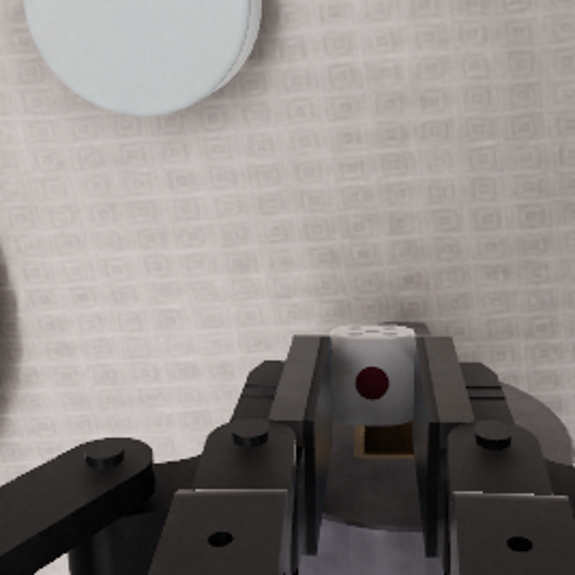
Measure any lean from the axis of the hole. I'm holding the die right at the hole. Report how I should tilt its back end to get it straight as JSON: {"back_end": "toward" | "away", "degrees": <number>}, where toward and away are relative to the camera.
{"back_end": "toward", "degrees": 12}

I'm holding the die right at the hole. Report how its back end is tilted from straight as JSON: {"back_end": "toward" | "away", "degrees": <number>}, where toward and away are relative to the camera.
{"back_end": "away", "degrees": 12}

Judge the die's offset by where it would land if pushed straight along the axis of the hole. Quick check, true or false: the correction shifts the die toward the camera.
False

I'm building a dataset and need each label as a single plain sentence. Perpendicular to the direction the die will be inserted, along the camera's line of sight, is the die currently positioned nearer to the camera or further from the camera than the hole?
It is positioned nearer to the camera.

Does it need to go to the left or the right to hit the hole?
right

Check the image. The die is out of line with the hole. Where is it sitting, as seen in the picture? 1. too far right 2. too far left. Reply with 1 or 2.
2

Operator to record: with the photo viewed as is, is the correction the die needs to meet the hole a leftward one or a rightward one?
Rightward
